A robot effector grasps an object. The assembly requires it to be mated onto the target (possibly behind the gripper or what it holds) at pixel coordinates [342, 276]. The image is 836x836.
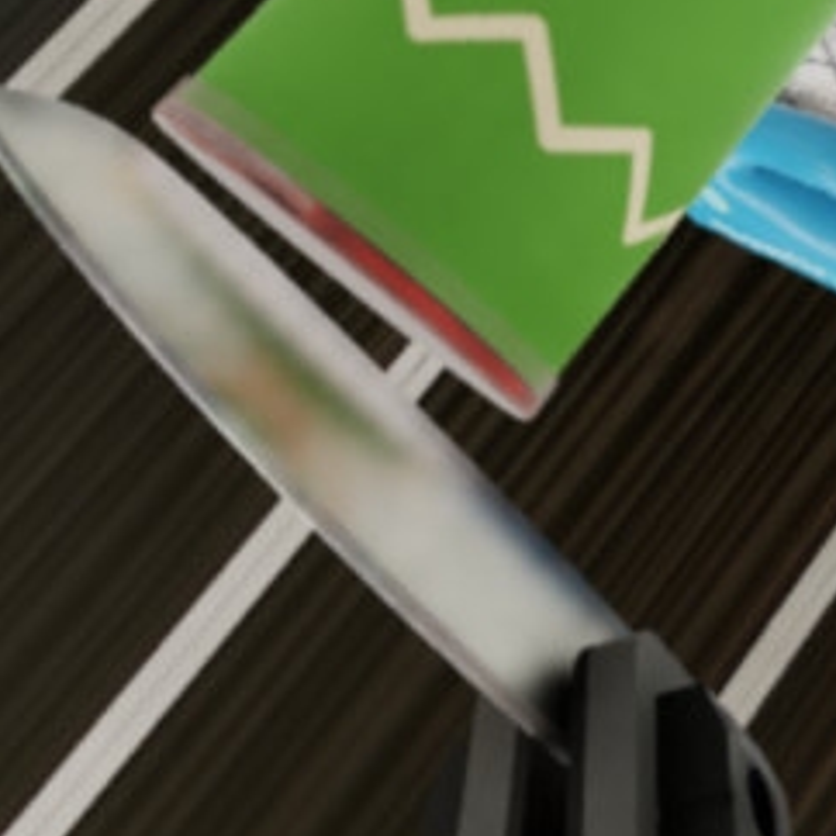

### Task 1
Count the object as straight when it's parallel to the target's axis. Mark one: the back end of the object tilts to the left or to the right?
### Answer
left
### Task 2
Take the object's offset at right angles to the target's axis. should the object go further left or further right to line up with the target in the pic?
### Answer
further left
